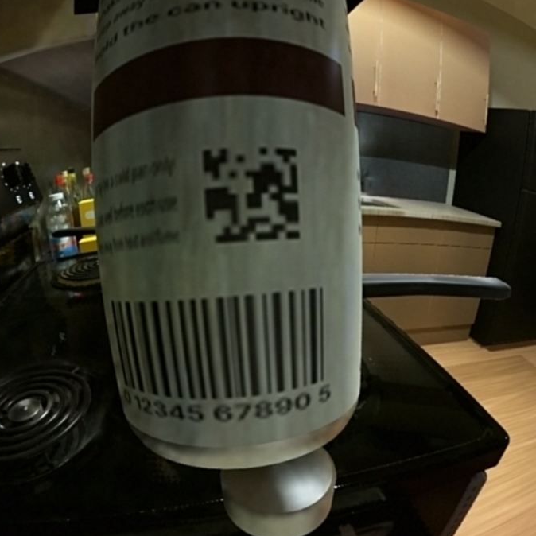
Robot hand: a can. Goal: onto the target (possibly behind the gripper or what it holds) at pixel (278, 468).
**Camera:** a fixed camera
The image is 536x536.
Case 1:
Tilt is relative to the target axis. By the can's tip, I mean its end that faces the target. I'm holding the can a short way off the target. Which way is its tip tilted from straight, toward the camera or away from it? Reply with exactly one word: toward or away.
toward
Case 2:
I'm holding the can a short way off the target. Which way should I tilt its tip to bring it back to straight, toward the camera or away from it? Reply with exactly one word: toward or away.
away
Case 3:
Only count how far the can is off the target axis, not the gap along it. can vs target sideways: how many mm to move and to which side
7.8 mm, right
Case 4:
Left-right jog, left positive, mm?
-7.8 mm
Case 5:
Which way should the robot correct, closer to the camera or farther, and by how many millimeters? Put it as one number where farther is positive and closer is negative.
-11.5 mm
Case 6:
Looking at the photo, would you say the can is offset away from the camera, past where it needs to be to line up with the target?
Yes
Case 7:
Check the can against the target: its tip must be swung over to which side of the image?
Left
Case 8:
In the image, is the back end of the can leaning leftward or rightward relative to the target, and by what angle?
Leftward, 2.7°
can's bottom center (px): (242, 408)
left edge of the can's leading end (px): (139, 414)
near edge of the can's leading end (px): (236, 472)
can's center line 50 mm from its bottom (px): (226, 182)
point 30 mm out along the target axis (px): (280, 350)
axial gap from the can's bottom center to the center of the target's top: 8.0 mm
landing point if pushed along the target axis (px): (244, 434)
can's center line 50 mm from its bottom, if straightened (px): (234, 179)
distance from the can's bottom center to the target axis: 13.9 mm
